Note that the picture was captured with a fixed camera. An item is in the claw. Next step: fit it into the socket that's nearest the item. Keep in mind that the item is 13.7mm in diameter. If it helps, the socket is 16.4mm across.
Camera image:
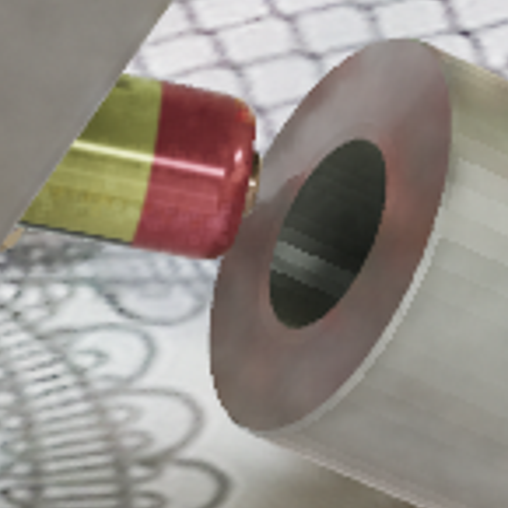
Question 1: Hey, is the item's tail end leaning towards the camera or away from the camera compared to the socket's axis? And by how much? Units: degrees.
away, 19 deg

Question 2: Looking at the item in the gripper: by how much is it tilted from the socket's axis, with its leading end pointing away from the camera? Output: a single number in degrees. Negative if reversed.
-19

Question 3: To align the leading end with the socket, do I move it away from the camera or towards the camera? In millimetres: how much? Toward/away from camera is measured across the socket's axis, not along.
towards, 1.9 mm

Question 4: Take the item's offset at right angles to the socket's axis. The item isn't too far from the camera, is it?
Yes, it is.
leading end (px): [255, 184]
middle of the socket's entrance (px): [327, 233]
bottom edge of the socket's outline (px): [285, 326]
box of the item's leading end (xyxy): [239, 112, 271, 257]
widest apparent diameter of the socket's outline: 204 px
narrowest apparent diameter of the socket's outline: 91 px
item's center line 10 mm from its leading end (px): [133, 161]
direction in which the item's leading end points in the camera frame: [0.97, 0.19, 0.12]

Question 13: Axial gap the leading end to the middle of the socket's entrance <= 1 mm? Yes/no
no
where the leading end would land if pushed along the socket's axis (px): [324, 215]
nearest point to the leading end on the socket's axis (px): [258, 202]
